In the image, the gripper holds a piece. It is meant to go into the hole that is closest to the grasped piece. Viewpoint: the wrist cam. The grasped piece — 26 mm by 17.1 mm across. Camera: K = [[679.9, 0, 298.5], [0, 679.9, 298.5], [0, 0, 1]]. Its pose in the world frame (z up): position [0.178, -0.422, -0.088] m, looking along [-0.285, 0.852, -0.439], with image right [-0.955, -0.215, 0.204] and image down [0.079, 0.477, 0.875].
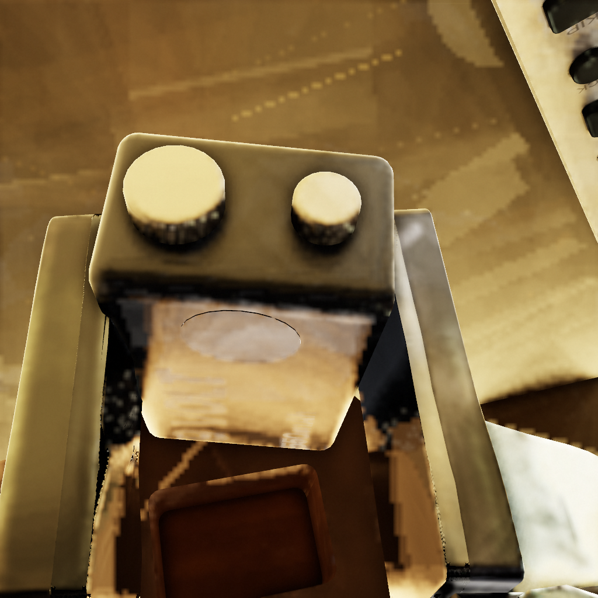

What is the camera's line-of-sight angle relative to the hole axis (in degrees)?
8.5 deg
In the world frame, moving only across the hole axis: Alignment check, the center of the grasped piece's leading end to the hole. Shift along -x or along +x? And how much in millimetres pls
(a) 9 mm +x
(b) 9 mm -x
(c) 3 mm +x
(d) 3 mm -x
c
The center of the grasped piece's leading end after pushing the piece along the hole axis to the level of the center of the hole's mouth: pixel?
(243, 428)
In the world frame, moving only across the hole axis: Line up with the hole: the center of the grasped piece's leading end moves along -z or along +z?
+z
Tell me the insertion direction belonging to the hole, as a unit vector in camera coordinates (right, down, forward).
[-0.09, 0.46, 0.88]
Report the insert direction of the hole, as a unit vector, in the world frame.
[-0.13, 0.99, 0.00]
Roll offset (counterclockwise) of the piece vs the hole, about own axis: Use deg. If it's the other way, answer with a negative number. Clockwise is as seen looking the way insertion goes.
-14.6
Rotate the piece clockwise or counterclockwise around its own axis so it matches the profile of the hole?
counterclockwise
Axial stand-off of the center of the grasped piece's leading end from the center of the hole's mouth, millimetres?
Hard to tell when looking along the axis: roughly 16 to 28 mm. A look from the side would settle it.
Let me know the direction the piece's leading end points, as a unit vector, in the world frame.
[-0.14, 0.99, 0.00]
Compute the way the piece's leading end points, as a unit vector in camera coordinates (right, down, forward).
[-0.08, 0.46, 0.88]
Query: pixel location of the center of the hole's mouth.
(241, 535)
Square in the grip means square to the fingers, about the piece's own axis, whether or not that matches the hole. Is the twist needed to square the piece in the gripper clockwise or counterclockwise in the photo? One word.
counterclockwise
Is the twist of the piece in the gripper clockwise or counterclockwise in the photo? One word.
clockwise
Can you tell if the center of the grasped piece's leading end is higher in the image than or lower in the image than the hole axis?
higher
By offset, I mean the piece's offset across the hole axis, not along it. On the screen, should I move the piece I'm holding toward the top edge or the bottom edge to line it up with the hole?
bottom
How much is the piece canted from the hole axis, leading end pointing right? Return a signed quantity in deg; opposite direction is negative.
0.7
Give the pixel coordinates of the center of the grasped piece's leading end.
(245, 390)
